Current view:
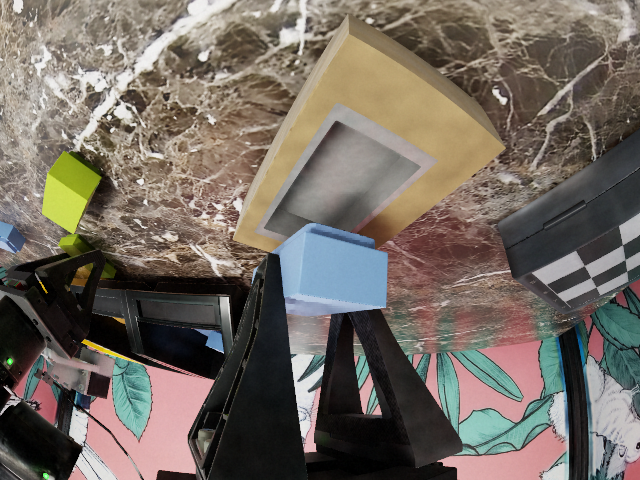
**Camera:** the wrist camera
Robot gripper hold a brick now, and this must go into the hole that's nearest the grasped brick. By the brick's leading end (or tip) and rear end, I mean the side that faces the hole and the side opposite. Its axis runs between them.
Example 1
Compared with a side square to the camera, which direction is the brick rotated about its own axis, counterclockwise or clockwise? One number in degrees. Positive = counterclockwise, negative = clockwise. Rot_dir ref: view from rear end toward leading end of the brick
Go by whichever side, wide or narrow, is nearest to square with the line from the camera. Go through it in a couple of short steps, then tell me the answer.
Across its leading end, its midline runs from (280, 244) to (337, 257)
Square to the camera, that would run from (278, 248) to (341, 254)
So it's rolled about 23° clockwise
So: -23

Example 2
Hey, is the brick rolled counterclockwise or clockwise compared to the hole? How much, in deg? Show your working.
Across its leading end, its midline runs from (280, 244) to (337, 257)
Matched to the hole, that would run from (280, 244) to (337, 257)
So it's rolled about 0°
So: 0°

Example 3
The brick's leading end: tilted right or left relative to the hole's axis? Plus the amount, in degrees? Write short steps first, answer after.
Leading end at (310, 251)
20 mm back along its center line: (305, 299)
If it were straight, that would be at (305, 295)
The difference has a component of 0.2 px left
At about 2.57 px/mm, that's 0.2 / 2.57 = 0.1 mm
Its rear end leans asin(0.1 / 20) = 0° that way
So: 0°

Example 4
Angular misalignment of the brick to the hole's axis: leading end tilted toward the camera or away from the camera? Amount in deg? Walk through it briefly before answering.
Leading end at (310, 251)
20 mm back along its center line: (305, 299)
If it were straight, that would be at (305, 295)
The difference has a component of 4.6 px away from the camera
At about 0.97 px/mm, that's 4.6 / 0.97 = 4.7 mm
Its rear end leans asin(4.7 / 20) = 14° that way, so its leading end points toward the camera
So: Toward, 14°

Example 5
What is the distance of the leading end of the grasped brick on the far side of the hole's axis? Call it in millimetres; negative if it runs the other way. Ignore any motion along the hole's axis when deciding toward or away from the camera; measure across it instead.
+17.6

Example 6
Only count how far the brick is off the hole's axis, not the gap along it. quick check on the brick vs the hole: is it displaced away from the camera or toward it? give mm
away from the camera, 17.6 mm

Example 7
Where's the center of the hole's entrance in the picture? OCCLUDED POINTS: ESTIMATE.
(331, 200)

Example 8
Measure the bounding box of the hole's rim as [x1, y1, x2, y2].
[263, 119, 421, 251]

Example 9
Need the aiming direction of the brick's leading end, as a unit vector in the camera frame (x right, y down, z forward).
[0.09, -0.94, 0.34]

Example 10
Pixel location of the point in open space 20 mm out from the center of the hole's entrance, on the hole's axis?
(328, 243)

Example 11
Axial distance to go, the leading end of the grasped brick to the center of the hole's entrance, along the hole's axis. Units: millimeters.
13.2 mm

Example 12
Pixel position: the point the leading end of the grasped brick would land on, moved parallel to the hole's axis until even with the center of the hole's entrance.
(313, 225)
